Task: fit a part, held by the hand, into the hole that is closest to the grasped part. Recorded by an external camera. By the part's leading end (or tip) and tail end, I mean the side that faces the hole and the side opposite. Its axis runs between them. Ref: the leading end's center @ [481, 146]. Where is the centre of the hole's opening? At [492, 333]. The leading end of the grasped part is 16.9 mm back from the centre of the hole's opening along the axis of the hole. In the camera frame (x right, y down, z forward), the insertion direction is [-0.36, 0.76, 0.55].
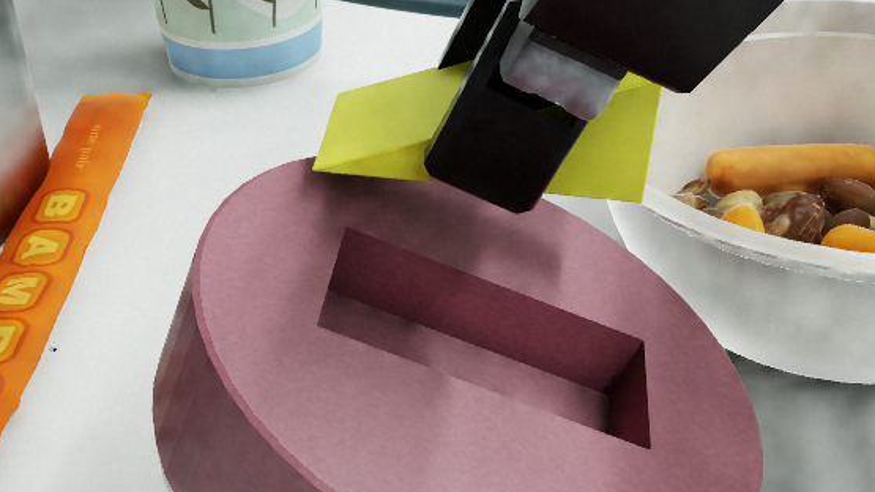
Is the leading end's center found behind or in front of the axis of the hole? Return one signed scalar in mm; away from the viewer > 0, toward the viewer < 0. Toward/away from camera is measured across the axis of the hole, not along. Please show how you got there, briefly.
Leading end at [481, 146], hole at [492, 333]
Gap along the axis ≈ 16.9 mm
Pushed straight in, it lands at [449, 214]
Its miss has a component of 87.5 px away from the viewer
Scale that way ≈ 2.91 px/mm
Offset = 87.5 / 2.91 = 30.1 mm
Answer: 30.1
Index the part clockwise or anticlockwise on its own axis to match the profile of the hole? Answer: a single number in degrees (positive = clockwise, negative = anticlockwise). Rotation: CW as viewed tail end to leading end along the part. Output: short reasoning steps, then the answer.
Across its leading end, its midline runs from [324, 131] to [639, 162]
Matched to the hole, that would run from [325, 130] to [639, 163]
So it's rolled about 1° anticlockwise
Answer: 1
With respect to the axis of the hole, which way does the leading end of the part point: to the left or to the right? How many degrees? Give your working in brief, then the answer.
Leading end at [481, 146]
20 mm back along its center line: [489, 53]
If it were straight, that would be at [522, 60]
The difference has a component of 32.3 px to the left
At about 5.43 px/mm, that's 32.3 / 5.43 = 5.9 mm
Its tail end leans asin(5.9 / 20) = 17° that way, so its leading end points to the right
Answer: 17° right
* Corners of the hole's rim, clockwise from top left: [346, 226], [644, 340], [650, 450], [315, 326]
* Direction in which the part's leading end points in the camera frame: [-0.06, 0.82, 0.58]
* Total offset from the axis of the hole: 34.7 mm
